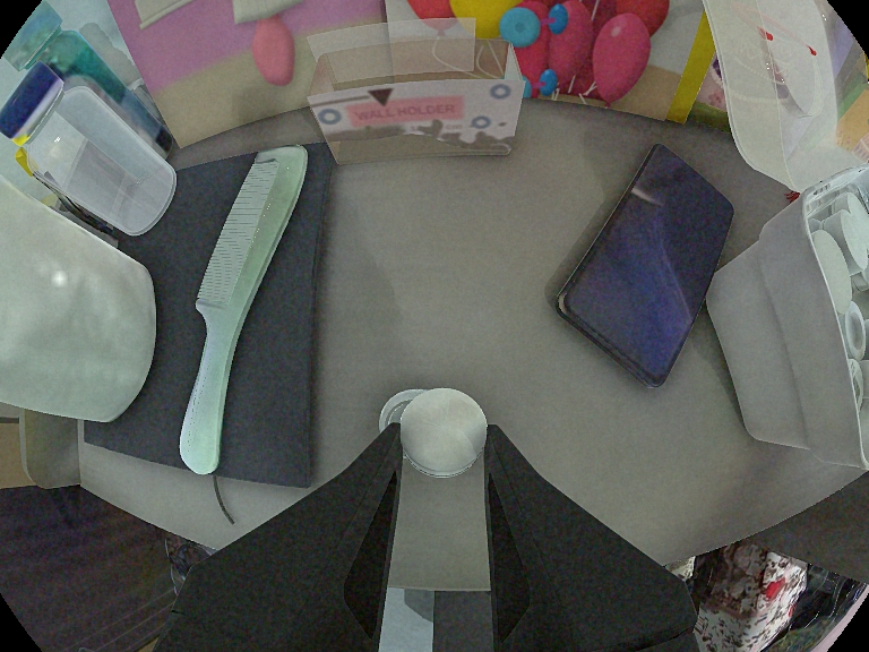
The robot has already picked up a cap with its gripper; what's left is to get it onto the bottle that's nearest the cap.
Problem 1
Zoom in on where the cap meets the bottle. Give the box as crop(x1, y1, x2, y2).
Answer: crop(350, 350, 560, 560)
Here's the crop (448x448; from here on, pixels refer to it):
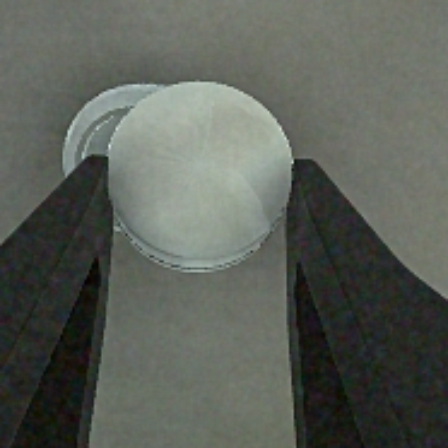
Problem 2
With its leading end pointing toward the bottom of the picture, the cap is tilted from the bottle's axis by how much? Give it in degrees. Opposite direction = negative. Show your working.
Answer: Leading end at (197, 185)
10 mm back along its center line: (199, 170)
If it were straight, that would be at (195, 194)
The difference has a component of 24.0 px toward the top of the picture
At about 6.83 px/mm, that's 24.0 / 6.83 = 3.5 mm
Its back end leans asin(3.5 / 10) = 20° that way, so its leading end points toward the bottom of the picture
Answer: 20
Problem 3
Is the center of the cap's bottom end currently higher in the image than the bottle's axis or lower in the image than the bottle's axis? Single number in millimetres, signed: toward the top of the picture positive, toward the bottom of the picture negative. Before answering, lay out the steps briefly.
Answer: Leading end at (197, 185), bottle at (133, 165)
Gap along the axis ≈ 14.8 mm
Pushed straight on, it lands at (199, 175)
Its miss has a component of 9.4 px toward the bottom of the picture
Scale that way ≈ 5.58 px/mm
Offset = 9.4 / 5.58 = 1.7 mm
Answer: -1.7
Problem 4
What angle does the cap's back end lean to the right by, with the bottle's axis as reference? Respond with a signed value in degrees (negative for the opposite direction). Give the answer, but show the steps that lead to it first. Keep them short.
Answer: Leading end at (197, 185)
10 mm back along its center line: (199, 170)
If it were straight, that would be at (195, 194)
The difference has a component of 3.7 px to the right
At about 6.99 px/mm, that's 3.7 / 6.99 = 0.5 mm
Its back end leans asin(0.5 / 10) = 3° that way, so its leading end points to the left
Answer: 3
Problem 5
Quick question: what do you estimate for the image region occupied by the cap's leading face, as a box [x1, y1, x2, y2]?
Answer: [109, 104, 284, 272]
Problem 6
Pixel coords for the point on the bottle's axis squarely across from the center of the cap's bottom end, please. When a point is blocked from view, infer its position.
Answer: (122, 174)
